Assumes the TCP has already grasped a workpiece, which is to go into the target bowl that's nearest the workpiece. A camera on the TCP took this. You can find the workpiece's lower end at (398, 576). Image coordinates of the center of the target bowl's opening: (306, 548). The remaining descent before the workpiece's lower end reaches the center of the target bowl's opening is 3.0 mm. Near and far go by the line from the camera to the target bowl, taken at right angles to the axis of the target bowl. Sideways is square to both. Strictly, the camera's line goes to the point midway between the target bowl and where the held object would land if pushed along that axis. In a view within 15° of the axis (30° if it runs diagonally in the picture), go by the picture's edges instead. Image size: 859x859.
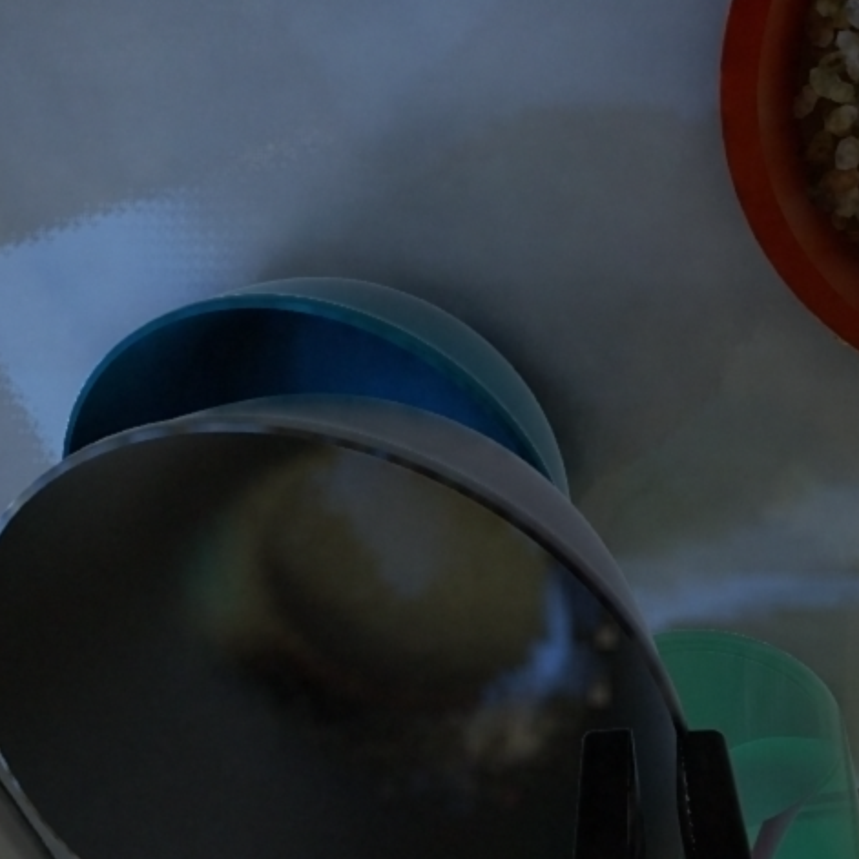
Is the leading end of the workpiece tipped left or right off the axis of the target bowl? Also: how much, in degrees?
left, 1°

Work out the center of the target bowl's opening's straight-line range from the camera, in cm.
22.0 cm

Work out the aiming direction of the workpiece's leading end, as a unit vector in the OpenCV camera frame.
[0.20, -0.40, 0.90]

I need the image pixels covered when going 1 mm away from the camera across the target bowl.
3.8

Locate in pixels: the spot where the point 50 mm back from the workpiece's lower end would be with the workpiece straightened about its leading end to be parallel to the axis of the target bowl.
(299, 757)

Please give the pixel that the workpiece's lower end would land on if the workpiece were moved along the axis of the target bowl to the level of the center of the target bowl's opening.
(403, 568)
